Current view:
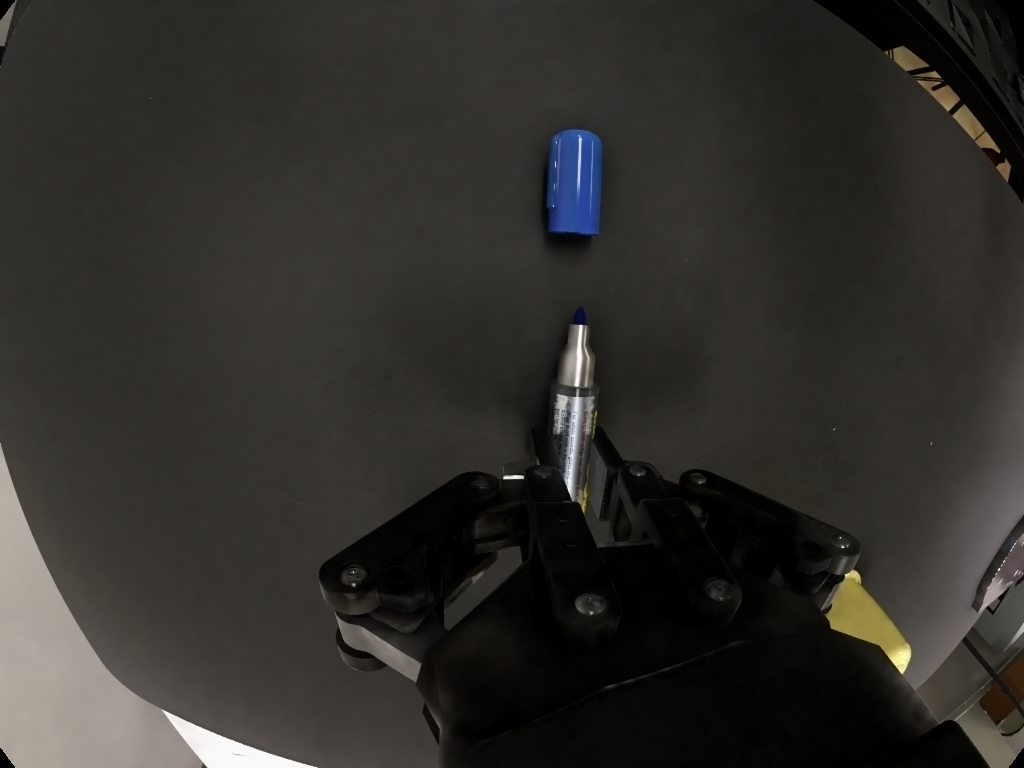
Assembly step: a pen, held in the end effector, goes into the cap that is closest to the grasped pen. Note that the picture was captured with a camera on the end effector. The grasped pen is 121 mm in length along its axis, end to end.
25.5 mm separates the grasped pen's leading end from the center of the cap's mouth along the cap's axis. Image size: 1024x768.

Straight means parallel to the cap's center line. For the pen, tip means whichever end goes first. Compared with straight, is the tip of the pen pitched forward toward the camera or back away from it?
The tip is pitched back away from the camera.

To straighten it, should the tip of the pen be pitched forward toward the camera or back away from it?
The tip should be pitched forward toward the camera.

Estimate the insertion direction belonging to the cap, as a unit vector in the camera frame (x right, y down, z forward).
[0.04, -0.95, -0.32]

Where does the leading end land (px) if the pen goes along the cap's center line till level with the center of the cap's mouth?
[585, 234]

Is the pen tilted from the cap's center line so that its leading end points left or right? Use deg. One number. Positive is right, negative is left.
0

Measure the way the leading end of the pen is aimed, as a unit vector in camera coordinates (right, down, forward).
[0.05, -0.97, -0.23]

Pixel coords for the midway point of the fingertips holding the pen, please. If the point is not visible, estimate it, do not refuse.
[564, 447]

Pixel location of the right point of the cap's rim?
[592, 235]

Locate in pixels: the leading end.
[580, 306]

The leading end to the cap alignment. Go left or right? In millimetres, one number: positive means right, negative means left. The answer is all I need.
-4

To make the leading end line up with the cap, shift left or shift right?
Left

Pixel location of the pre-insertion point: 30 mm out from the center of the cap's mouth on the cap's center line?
[568, 317]

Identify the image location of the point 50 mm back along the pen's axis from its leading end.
[569, 440]
